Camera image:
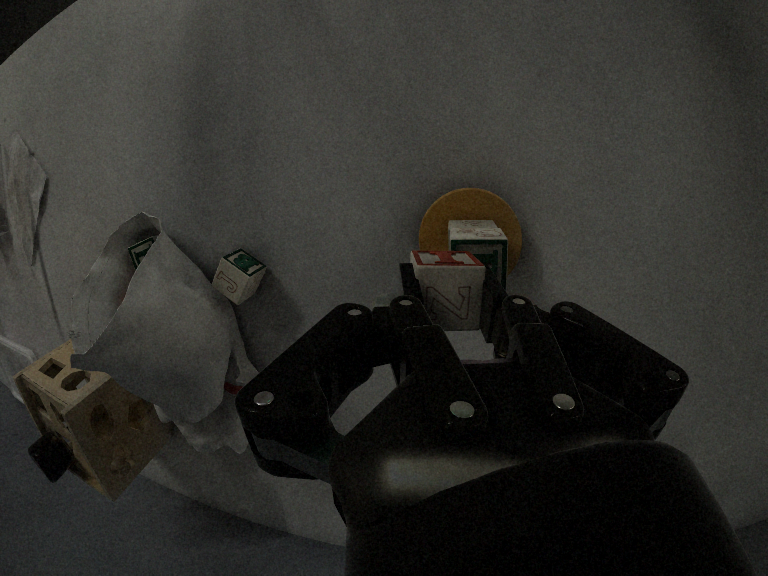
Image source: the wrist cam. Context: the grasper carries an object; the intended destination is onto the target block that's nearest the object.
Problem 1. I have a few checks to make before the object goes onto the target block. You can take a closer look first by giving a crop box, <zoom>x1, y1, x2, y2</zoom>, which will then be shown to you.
<zoom>340, 150, 550, 360</zoom>
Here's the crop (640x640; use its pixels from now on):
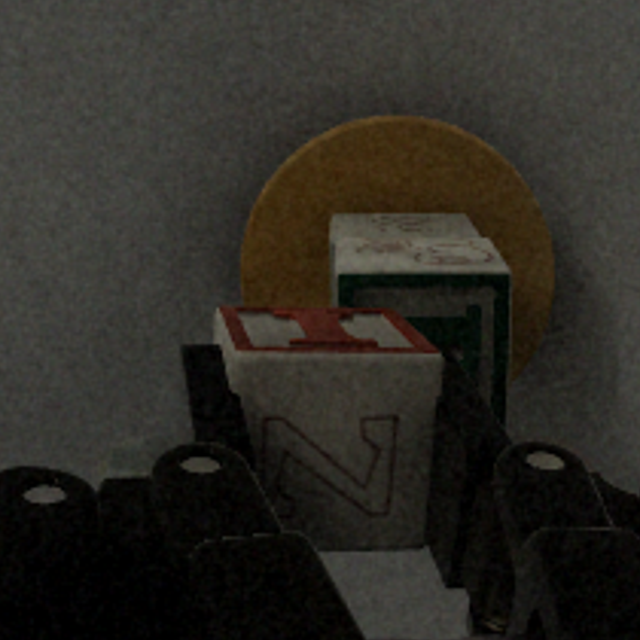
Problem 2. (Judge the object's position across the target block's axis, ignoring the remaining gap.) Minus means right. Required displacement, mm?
-20.8 mm
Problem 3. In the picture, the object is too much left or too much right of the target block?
Too much left
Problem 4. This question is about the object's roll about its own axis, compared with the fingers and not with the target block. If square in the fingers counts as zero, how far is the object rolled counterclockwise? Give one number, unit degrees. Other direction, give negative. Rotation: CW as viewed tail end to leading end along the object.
0
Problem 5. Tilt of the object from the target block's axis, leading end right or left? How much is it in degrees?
11° left
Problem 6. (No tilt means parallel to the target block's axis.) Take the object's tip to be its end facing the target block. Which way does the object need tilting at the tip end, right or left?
Right
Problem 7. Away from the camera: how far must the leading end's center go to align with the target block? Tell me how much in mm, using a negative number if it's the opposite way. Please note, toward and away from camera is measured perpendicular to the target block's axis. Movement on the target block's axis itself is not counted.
-3.9
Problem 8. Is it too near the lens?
No
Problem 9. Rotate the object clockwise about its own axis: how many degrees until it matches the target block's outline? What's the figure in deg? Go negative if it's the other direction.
-4
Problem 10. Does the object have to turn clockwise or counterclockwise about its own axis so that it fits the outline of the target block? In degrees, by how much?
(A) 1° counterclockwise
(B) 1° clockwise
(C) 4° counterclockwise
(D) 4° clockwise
C
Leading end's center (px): x=302, y=394
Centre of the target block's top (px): x=423, y=357
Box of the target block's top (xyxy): [333, 269, 514, 441]
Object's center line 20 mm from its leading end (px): x=323, y=433
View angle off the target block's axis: 17°
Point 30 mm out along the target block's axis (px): x=437, y=417
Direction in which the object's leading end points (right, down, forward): [-0.01, -0.31, 0.95]
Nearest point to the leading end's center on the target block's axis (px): x=426, y=366
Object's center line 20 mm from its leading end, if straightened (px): x=297, y=437
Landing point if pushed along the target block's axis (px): x=303, y=384
